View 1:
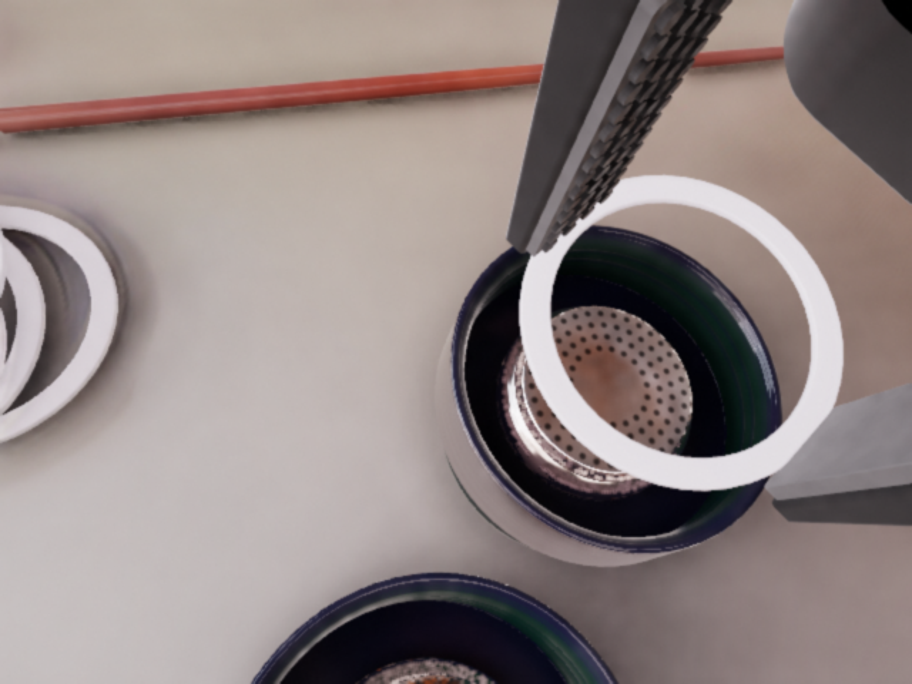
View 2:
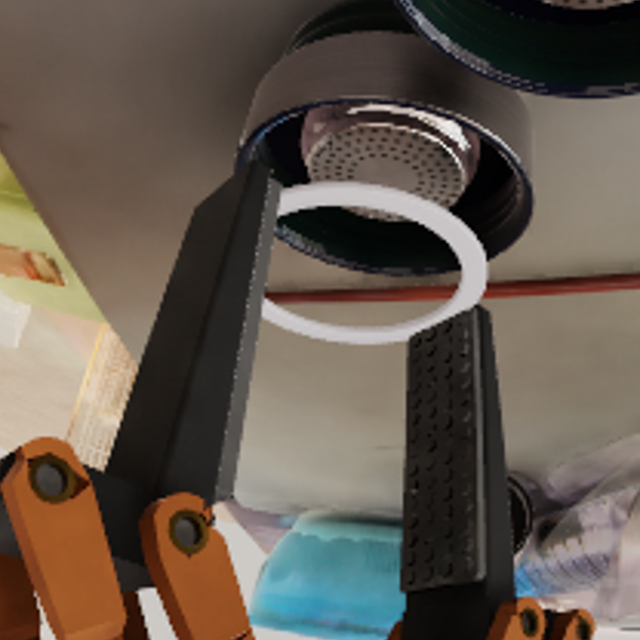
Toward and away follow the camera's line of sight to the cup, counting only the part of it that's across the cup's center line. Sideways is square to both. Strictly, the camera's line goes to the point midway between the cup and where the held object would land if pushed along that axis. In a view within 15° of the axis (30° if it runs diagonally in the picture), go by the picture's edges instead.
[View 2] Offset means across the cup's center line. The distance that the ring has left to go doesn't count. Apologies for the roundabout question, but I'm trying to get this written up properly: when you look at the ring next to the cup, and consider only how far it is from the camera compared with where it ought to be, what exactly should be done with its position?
Move it closer to the camera
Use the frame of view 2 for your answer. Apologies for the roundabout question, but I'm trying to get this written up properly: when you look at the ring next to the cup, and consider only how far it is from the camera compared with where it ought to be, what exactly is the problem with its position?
It's too far from the camera
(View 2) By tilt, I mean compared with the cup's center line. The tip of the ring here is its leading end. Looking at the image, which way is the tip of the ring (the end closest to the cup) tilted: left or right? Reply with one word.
left
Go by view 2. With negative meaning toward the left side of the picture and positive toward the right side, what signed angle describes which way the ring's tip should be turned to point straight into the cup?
+4°
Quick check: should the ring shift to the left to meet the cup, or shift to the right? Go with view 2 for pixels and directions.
It should shift to the right.
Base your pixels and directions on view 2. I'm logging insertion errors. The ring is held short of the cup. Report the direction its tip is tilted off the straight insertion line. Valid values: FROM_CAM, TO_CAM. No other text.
FROM_CAM
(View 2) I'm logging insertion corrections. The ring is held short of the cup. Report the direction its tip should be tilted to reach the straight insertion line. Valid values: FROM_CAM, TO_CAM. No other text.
TO_CAM
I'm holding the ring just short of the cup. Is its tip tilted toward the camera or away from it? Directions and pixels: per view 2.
Away from the camera.
